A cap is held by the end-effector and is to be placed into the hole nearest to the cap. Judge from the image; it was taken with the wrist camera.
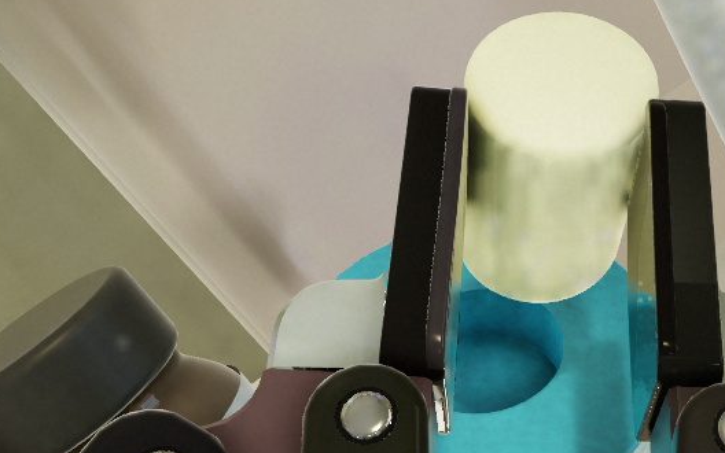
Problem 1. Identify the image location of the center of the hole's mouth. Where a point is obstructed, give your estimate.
(482, 347)
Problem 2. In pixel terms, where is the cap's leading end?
(537, 236)
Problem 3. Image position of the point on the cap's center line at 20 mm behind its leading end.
(548, 152)
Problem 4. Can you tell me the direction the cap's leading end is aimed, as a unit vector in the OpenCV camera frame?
[-0.11, 0.58, 0.81]
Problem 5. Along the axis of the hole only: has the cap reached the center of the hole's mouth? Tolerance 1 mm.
no
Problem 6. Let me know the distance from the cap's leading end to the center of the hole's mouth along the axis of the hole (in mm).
26.8
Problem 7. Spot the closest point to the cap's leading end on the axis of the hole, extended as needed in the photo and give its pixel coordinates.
(476, 231)
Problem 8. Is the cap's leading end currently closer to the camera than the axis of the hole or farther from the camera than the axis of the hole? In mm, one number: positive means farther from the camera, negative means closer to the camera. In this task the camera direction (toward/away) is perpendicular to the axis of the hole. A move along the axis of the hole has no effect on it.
-1.3
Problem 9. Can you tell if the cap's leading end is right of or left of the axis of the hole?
right
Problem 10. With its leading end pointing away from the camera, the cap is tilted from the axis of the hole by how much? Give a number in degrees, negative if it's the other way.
12
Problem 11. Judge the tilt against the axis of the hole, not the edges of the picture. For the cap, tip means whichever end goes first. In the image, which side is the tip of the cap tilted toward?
Left
